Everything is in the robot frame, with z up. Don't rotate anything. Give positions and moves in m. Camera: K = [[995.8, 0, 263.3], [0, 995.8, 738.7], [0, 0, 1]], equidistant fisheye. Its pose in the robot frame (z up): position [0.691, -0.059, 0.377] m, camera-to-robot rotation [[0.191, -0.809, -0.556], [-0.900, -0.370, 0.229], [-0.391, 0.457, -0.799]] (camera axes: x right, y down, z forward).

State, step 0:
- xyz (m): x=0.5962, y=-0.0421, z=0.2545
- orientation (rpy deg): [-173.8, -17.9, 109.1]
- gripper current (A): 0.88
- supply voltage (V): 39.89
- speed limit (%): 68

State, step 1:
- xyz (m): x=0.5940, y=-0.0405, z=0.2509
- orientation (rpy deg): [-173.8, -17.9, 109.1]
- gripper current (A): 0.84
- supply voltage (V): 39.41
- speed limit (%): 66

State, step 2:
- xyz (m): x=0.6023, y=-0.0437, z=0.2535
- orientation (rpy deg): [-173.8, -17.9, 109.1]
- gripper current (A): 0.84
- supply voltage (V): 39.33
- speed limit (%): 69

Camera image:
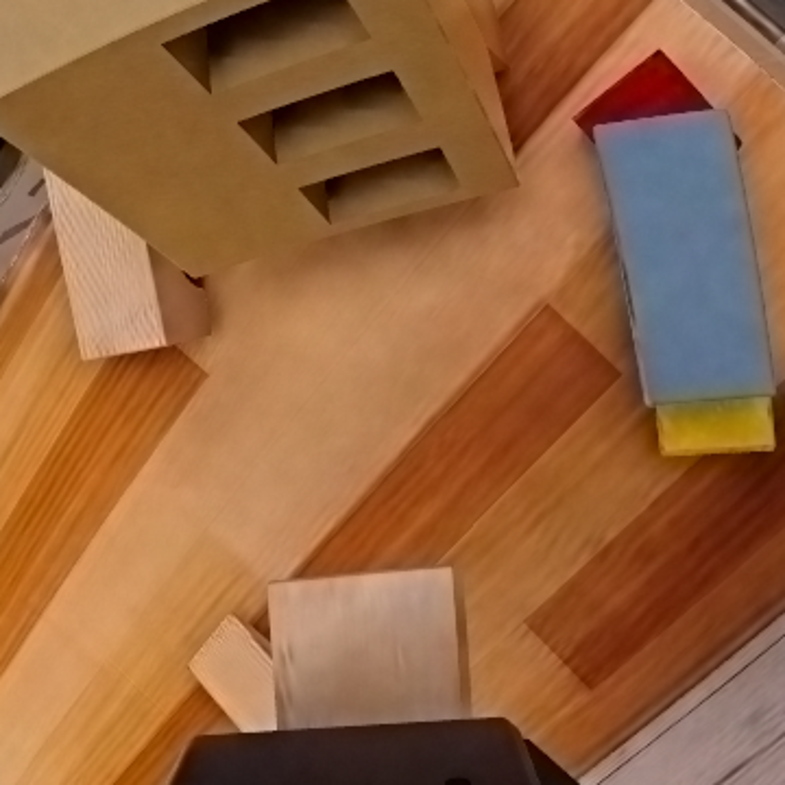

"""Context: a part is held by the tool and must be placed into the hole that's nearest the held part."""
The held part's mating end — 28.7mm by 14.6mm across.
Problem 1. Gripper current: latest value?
0.84 A

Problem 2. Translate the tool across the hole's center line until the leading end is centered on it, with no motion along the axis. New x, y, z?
x=0.6017, y=-0.0461, z=0.2503
